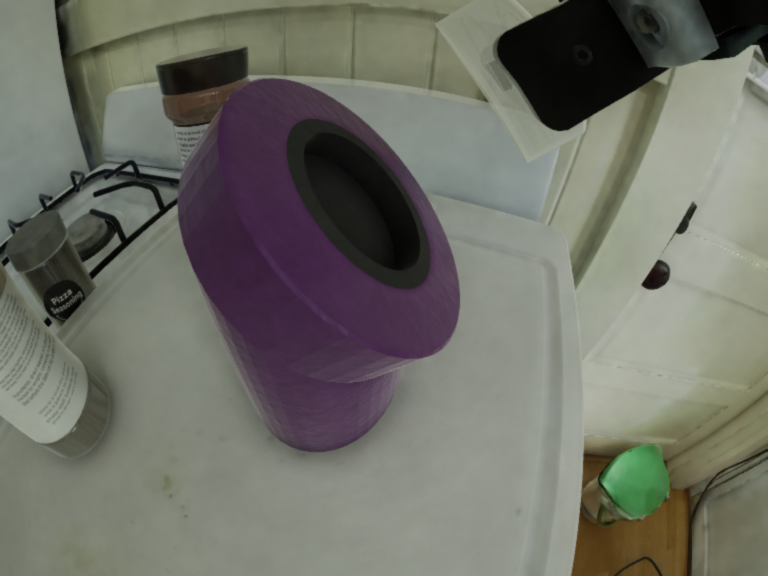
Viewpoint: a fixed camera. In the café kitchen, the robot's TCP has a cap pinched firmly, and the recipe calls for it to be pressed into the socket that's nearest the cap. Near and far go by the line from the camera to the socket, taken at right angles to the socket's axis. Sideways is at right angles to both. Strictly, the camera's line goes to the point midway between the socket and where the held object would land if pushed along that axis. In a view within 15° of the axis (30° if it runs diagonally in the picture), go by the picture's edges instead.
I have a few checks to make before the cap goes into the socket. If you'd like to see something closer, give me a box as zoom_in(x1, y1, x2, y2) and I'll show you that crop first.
zoom_in(150, 0, 600, 450)
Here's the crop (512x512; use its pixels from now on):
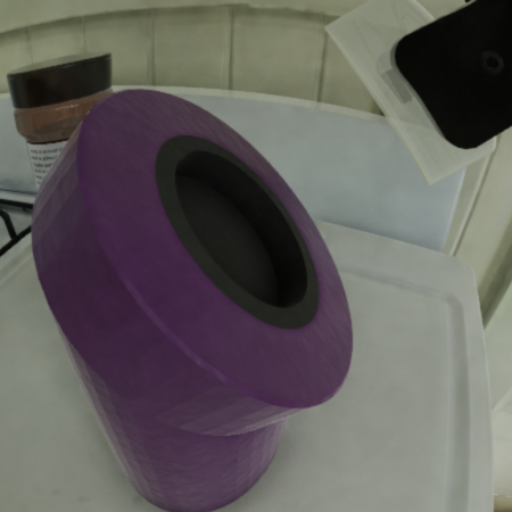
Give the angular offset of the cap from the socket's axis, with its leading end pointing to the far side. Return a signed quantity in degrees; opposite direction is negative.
-1
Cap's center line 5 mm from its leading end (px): (397, 94)
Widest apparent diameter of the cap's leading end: 190 px
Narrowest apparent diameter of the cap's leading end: 8 px
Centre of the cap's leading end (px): (379, 104)
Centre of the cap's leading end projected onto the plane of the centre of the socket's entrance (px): (242, 203)
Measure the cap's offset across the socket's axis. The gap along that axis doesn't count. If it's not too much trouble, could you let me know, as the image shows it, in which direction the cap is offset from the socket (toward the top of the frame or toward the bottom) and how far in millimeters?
Toward the top of the frame, 5.1 mm
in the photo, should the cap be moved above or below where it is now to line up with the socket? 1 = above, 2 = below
2
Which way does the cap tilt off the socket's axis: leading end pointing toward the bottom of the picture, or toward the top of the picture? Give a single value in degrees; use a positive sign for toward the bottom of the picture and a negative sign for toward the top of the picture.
-3
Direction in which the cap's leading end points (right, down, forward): [-0.78, 0.39, 0.49]
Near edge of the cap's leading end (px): (380, 101)
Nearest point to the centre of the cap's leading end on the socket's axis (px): (393, 123)
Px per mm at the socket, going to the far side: 1.7
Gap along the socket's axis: 43.0 mm
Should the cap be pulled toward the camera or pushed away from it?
pulled
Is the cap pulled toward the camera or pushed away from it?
pushed
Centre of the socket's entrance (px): (248, 223)
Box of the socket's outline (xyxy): [175, 150, 307, 307]
